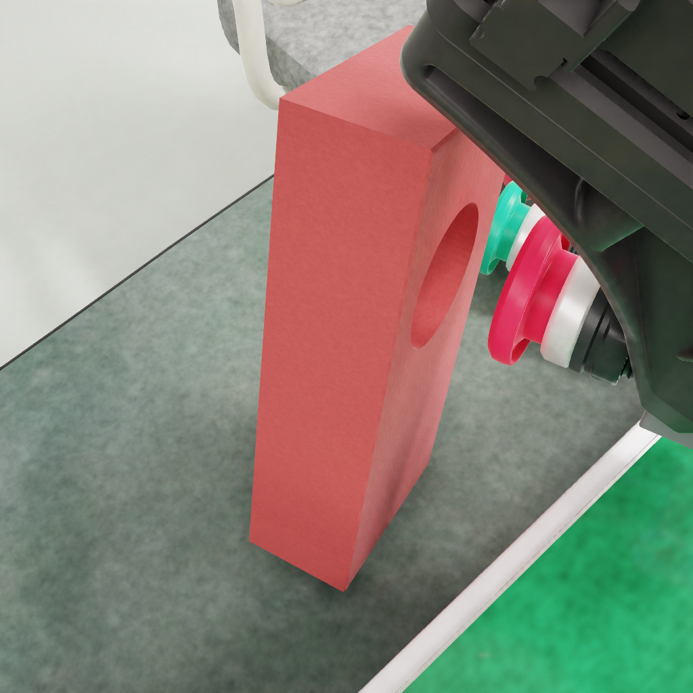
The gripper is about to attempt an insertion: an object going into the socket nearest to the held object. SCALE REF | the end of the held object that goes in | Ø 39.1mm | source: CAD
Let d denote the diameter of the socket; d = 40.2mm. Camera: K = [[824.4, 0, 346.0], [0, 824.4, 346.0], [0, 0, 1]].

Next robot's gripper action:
Move the object 4.9 mm down in the image and 3.1 mm away from the camera. Then guide it straight in.
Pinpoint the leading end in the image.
(512,281)
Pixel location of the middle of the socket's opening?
(445,277)
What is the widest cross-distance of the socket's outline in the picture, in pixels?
157 px
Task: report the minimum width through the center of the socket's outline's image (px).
36 px
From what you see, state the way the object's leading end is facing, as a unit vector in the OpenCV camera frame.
[-0.87, -0.39, 0.31]
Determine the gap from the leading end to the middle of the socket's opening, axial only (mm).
16.8 mm
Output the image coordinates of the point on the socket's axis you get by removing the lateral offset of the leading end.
(506,301)
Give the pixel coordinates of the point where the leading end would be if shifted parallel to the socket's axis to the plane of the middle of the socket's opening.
(450,258)
